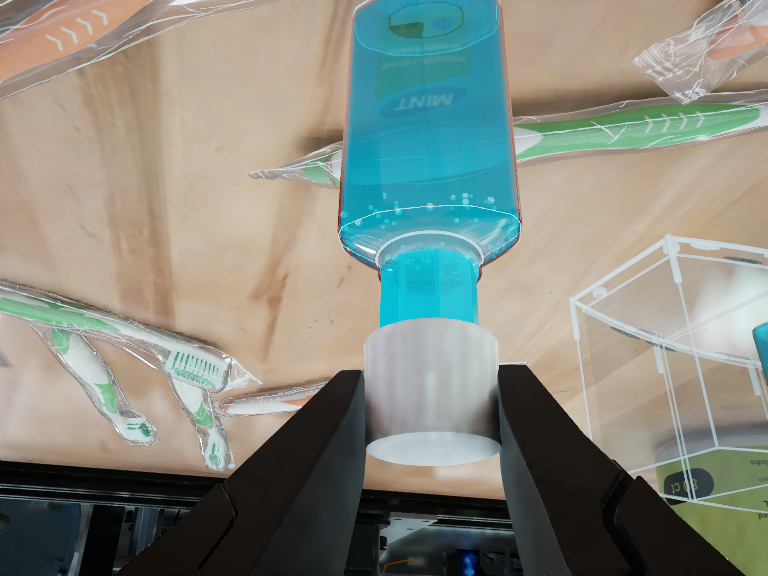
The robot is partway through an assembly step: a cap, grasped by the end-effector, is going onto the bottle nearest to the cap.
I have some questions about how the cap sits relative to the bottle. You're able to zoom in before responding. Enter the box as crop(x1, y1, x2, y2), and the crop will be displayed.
crop(350, 260, 580, 490)
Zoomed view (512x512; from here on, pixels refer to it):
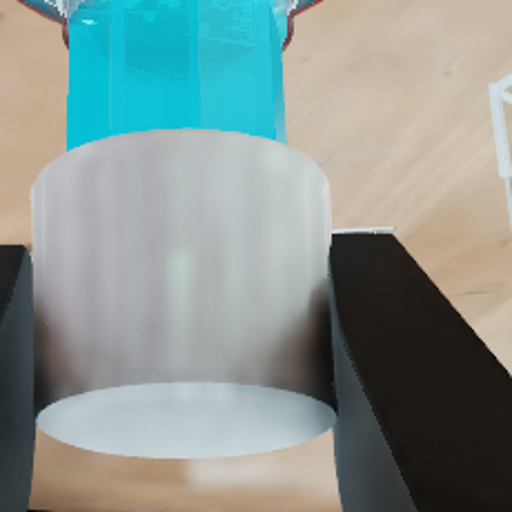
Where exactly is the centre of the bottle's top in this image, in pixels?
[177, 176]
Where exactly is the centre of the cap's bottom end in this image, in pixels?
[178, 190]
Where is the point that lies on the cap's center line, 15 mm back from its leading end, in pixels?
[184, 381]
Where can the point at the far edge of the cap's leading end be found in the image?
[179, 243]
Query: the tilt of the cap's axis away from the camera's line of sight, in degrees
67 deg
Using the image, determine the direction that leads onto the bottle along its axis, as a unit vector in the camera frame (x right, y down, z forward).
[0.02, -0.87, 0.49]
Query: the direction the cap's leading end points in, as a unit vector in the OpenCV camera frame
[0.01, -0.88, 0.47]
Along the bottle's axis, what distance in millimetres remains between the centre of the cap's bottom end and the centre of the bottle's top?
2 mm
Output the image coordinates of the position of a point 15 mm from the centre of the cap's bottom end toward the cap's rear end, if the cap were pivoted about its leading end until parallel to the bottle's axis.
[181, 380]
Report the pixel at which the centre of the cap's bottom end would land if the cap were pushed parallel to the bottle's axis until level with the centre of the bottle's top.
[178, 163]
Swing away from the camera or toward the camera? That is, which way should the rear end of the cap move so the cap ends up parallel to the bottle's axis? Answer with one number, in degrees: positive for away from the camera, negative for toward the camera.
-1
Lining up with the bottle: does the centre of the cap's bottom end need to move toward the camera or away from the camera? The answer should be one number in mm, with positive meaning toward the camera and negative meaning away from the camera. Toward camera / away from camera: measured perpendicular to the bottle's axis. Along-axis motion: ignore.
-2
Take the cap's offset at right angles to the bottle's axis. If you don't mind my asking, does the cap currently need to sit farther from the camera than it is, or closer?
farther
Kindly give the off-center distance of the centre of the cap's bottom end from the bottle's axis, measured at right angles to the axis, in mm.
2 mm
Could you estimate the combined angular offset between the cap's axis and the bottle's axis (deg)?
1 deg
